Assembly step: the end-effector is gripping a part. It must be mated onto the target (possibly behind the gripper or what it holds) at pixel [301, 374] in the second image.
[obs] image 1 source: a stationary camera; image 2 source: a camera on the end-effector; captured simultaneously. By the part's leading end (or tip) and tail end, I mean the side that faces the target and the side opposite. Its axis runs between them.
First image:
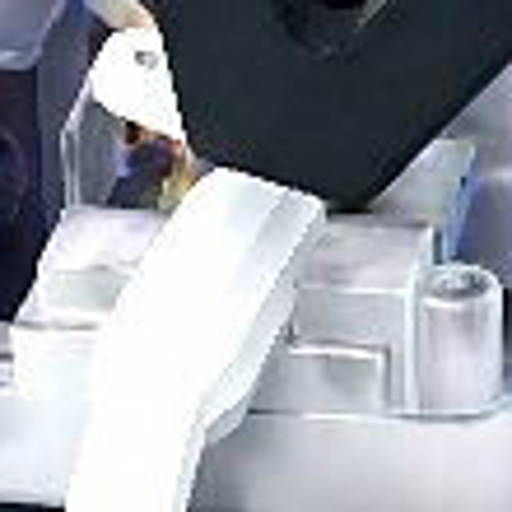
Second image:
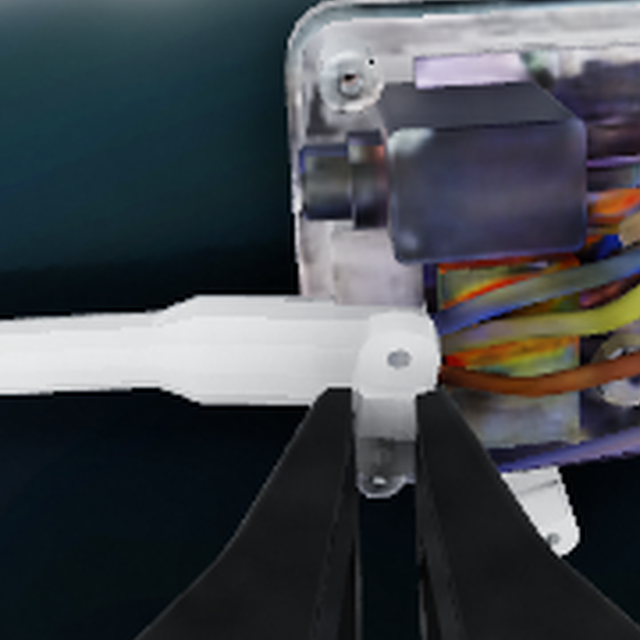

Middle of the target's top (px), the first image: (204, 242)
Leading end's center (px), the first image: (224, 126)
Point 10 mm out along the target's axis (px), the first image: (200, 123)
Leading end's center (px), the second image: (389, 389)
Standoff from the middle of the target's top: 5.2 mm
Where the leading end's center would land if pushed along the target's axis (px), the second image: (385, 367)
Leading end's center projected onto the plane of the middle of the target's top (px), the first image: (226, 186)
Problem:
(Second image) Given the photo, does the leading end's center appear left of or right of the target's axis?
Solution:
Right
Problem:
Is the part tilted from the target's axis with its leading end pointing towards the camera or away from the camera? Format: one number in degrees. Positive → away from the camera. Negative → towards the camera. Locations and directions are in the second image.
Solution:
-16
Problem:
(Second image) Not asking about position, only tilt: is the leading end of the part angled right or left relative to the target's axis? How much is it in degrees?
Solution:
Right, 6°
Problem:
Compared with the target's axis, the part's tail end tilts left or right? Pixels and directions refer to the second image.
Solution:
Left
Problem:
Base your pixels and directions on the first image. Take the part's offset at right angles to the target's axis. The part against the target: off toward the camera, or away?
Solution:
away
